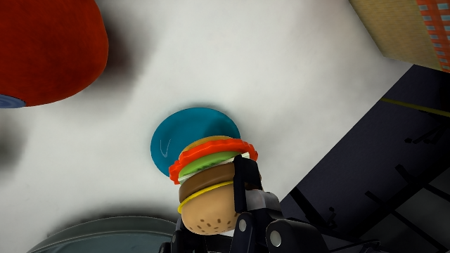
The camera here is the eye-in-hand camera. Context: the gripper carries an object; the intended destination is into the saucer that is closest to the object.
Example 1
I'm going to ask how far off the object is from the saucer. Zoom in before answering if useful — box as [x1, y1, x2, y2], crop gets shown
[70, 3, 320, 253]
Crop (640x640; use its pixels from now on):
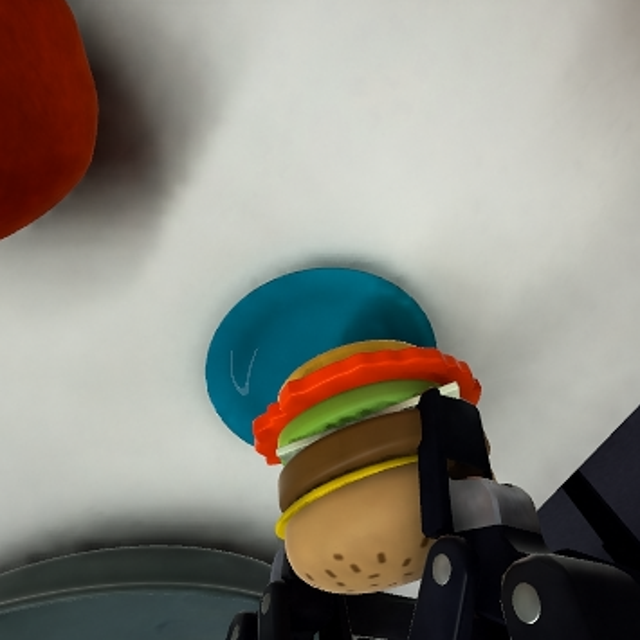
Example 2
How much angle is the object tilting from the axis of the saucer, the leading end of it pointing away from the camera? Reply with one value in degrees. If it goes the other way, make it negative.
-24.3
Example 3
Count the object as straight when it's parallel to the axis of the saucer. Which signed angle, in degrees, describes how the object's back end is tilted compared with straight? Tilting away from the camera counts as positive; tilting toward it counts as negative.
+24.3°
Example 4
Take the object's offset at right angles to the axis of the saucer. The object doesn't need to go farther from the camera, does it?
Yes, it does.
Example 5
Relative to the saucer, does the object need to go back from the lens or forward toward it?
Back from the lens, 5.1 mm.
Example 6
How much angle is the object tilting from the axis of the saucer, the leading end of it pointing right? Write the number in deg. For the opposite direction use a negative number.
-0.7
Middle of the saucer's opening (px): (329, 374)
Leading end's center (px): (359, 384)
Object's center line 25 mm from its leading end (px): (372, 445)
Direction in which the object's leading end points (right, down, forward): [-0.25, -0.74, 0.62]
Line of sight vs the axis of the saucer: 33.6°
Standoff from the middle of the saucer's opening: 18.5 mm
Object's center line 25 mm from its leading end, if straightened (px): (369, 427)
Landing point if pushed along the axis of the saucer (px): (353, 359)
